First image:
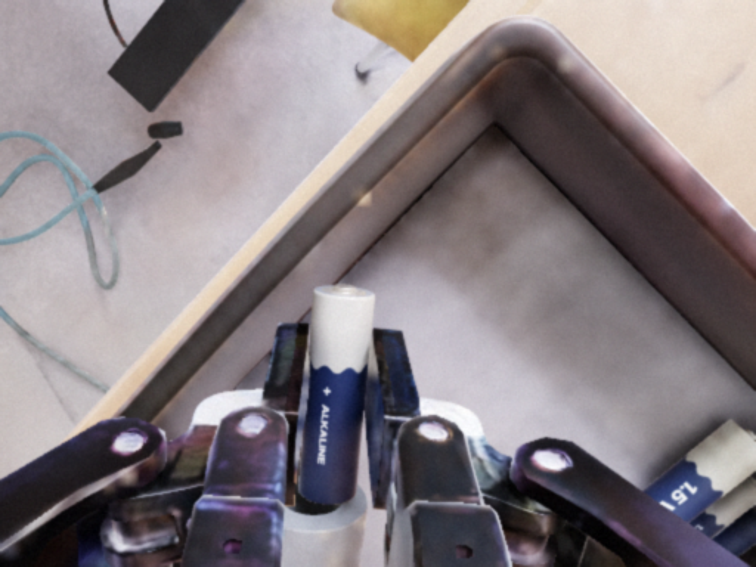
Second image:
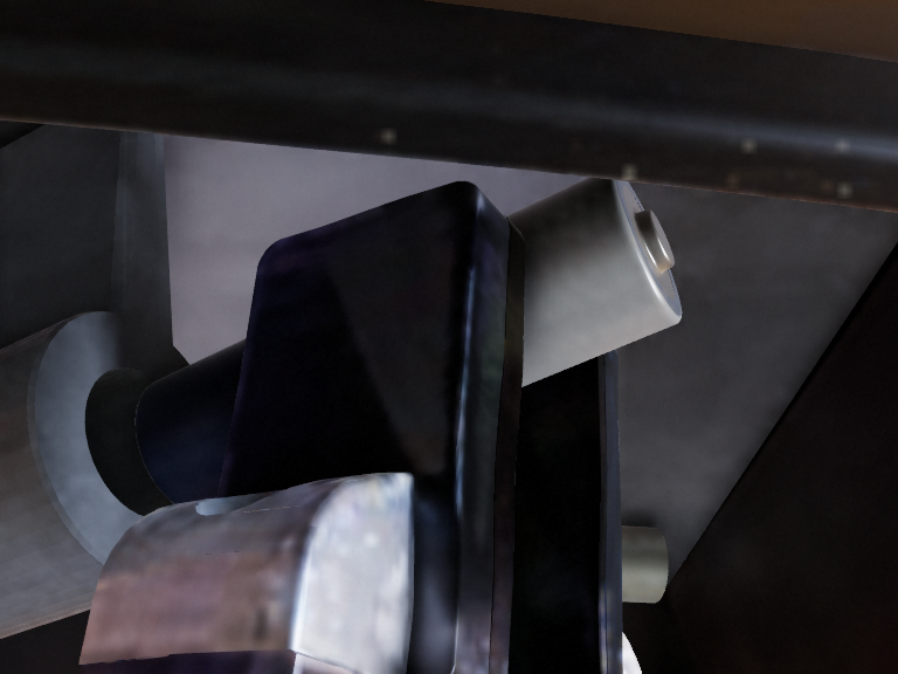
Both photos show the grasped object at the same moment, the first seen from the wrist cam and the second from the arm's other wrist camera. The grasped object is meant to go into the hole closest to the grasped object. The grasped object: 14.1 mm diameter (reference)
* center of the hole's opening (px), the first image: [312, 497]

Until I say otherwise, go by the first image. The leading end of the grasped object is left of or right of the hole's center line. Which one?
right

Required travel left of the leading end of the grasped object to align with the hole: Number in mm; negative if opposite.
+4
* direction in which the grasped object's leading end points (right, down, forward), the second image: [-0.87, 0.38, 0.33]
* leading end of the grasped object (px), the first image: [327, 490]
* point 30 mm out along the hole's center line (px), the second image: [412, 336]

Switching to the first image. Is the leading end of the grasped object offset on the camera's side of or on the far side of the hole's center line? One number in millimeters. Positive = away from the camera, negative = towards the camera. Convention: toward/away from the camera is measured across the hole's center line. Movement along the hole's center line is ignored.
0
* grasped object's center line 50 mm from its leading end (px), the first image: [344, 287]
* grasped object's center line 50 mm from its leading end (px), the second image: [658, 238]
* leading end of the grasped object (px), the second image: [183, 447]
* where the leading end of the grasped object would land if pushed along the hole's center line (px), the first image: [326, 497]

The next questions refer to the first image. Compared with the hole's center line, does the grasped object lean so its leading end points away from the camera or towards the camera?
towards

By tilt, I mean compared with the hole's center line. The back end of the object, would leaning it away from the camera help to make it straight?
No
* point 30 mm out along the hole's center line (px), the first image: [322, 380]

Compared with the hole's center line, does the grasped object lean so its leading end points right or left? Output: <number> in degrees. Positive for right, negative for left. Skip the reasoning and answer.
0
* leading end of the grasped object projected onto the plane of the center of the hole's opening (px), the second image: [168, 453]
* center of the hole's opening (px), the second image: [143, 441]
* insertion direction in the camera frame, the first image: [-0.10, 0.97, 0.21]

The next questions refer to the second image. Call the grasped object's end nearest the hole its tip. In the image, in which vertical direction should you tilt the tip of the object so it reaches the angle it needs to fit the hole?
Up

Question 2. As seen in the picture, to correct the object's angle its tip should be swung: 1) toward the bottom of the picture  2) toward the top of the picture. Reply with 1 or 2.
2
